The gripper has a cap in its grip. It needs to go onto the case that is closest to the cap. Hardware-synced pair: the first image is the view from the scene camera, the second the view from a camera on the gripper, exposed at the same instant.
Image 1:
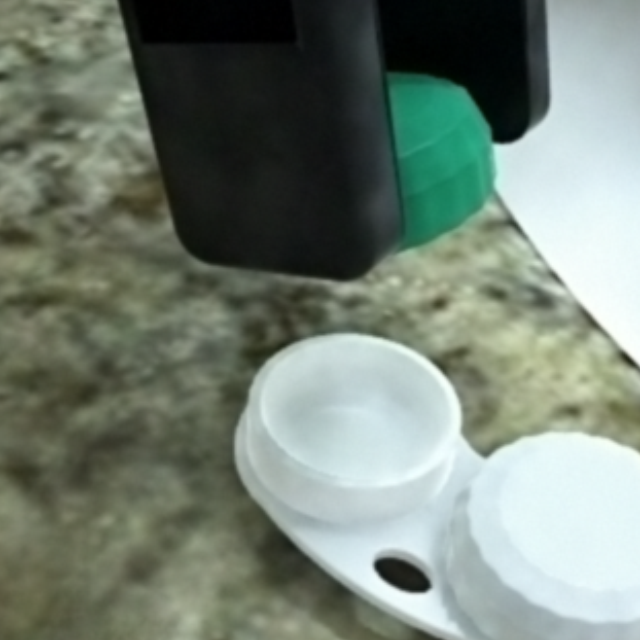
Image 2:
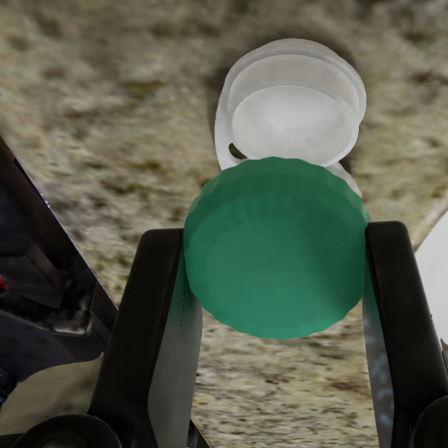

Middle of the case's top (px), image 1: (356, 405)
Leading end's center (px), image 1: (352, 202)
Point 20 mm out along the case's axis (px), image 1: (373, 283)
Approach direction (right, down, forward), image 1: [-0.17, 0.65, 0.74]
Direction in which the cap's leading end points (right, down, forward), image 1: [0.15, 0.79, 0.59]
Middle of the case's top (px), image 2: (291, 130)
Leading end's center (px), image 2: (279, 239)
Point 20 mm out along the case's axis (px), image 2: (283, 210)
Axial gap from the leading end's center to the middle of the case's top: 29.1 mm
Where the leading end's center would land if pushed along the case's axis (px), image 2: (292, 115)
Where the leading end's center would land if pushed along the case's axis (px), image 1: (331, 389)
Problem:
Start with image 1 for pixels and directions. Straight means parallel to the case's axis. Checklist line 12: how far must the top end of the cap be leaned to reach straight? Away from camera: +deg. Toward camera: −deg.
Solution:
-12°
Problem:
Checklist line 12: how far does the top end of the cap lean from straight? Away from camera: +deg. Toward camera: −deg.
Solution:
12°
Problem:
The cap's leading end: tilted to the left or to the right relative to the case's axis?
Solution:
Right
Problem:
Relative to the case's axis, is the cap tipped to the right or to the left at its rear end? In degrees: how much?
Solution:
Left, 19°
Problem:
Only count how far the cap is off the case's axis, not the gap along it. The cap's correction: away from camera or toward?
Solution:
Toward the camera.
